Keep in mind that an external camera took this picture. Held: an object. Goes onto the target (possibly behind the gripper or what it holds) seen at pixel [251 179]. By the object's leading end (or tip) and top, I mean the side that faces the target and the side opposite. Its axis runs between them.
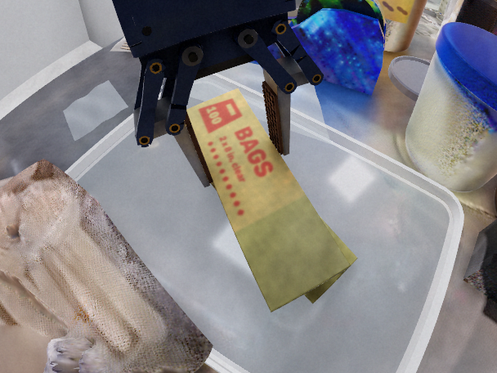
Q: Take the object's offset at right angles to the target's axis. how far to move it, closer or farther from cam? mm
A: farther, 1.7 mm
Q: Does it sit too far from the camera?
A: No.
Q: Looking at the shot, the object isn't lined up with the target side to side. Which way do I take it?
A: Right
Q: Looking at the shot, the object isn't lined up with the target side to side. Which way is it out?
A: Left
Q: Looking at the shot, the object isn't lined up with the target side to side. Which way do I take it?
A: Right
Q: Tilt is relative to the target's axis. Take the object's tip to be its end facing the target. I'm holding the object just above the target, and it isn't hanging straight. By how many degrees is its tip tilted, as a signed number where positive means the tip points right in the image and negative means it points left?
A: 9°
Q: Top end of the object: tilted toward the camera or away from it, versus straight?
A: Away
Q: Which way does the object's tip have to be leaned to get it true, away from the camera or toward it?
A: Away
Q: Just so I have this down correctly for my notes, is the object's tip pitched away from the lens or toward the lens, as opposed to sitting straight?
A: Toward
